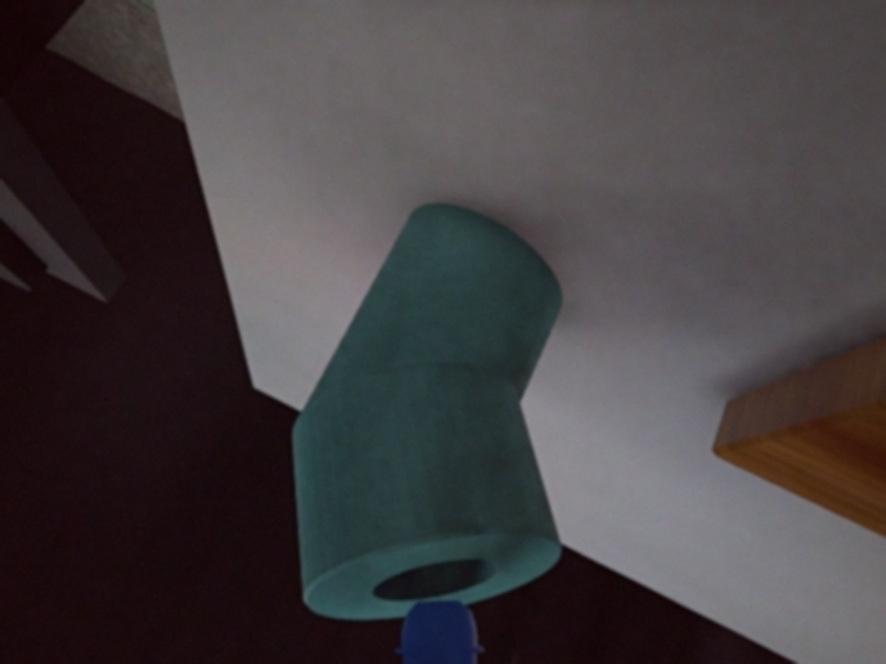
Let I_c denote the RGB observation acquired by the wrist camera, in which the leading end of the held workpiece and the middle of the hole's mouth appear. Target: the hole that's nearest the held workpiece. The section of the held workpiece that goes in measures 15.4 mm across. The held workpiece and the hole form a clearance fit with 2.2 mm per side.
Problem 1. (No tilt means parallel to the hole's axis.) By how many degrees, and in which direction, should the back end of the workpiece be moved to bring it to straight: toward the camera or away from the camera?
10°, toward the camera
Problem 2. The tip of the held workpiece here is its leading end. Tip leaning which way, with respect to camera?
Toward the camera.
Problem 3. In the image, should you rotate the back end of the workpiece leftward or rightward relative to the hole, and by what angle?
Rightward, 10°
